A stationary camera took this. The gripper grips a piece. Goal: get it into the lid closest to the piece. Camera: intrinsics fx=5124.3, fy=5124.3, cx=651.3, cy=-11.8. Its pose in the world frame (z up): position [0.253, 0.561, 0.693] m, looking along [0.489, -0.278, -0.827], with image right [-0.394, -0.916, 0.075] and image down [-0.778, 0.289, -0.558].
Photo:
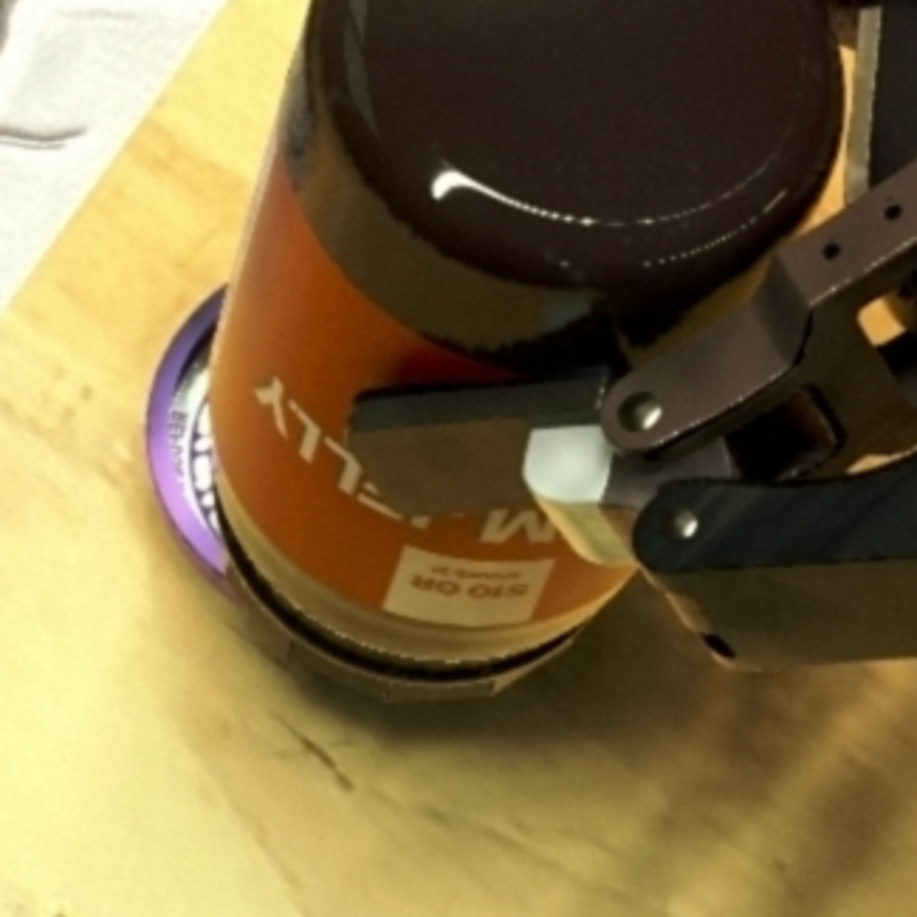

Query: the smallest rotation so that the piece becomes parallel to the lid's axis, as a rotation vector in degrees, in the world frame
[-8, 2, 0]

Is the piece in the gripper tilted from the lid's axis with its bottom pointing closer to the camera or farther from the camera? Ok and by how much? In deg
Closer, 1.7°

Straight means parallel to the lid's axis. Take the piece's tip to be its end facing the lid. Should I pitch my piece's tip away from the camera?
Yes.

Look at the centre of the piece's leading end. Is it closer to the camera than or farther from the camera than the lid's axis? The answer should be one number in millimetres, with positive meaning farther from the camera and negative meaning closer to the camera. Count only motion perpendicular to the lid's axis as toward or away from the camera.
-19.2

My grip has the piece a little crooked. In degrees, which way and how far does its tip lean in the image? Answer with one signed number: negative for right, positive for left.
8.1°

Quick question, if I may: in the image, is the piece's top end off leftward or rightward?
It is off 8.1° rightward.

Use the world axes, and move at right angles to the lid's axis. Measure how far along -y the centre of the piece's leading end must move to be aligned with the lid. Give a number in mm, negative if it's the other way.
1.2

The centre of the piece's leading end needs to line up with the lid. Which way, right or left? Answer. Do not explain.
Left

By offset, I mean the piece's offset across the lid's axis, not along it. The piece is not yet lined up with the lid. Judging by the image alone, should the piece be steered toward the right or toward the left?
Toward the left

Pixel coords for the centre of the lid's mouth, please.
(366, 428)

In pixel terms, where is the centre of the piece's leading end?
(410, 524)

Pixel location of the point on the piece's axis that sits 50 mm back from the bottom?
(474, 353)

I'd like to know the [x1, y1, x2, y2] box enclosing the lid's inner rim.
[170, 261, 559, 602]

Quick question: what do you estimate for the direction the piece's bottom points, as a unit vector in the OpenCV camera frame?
[-0.22, 0.57, 0.80]

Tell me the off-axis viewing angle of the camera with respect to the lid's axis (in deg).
29.1°

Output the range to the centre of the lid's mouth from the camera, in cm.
78.2 cm

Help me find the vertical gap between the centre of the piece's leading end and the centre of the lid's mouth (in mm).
6.0 mm

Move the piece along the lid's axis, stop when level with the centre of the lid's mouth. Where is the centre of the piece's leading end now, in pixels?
(409, 543)
